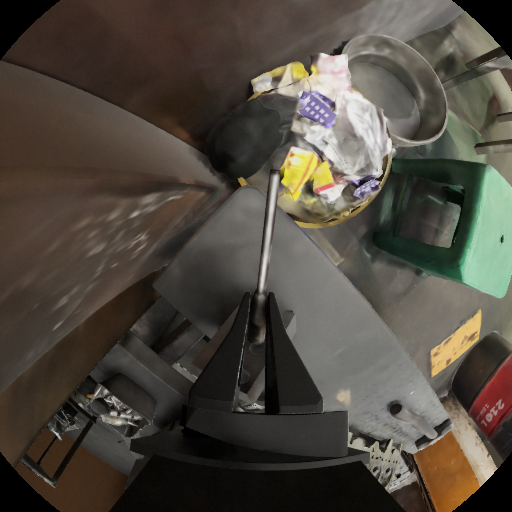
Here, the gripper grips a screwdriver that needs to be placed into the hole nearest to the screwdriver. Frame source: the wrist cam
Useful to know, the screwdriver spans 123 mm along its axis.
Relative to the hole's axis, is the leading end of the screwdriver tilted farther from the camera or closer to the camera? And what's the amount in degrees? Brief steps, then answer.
Leading end at (255, 338)
50 mm back along its center line: (261, 288)
If it were straight, that would be at (242, 292)
The difference has a component of 0.5 px farther from the camera
At about 1.06 px/mm, that's 0.5 / 1.06 = 0.5 mm
Its tail end leans asin(0.5 / 50) = 1° that way, so its leading end points closer to the camera
=> Closer, 1 deg

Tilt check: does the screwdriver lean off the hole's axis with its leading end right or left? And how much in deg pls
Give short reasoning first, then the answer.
Leading end at (255, 338)
50 mm back along its center line: (261, 288)
If it were straight, that would be at (242, 292)
The difference has a component of 19.5 px right
At about 1.59 px/mm, that's 19.5 / 1.59 = 12.3 mm
Its tail end leans asin(12.3 / 50) = 14° that way, so its leading end points left
=> Left, 14 deg

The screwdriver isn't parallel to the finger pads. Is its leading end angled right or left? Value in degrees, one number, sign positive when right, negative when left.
-1

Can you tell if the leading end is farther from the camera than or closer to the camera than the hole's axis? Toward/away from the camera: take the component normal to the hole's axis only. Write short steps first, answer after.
Leading end at (255, 338), hole at (258, 348)
Gap along the axis ≈ 9.1 mm
Pushed straight in, it lands at (256, 344)
Its miss has a component of 4.0 px farther from the camera
Scale that way ≈ 1.01 px/mm
Offset = 4.0 / 1.01 = 4.0 mm
=> Farther

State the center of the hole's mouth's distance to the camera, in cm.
18.2 cm

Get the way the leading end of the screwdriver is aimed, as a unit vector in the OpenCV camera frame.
[-0.09, 0.86, 0.50]

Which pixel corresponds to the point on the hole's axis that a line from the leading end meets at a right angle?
(256, 342)
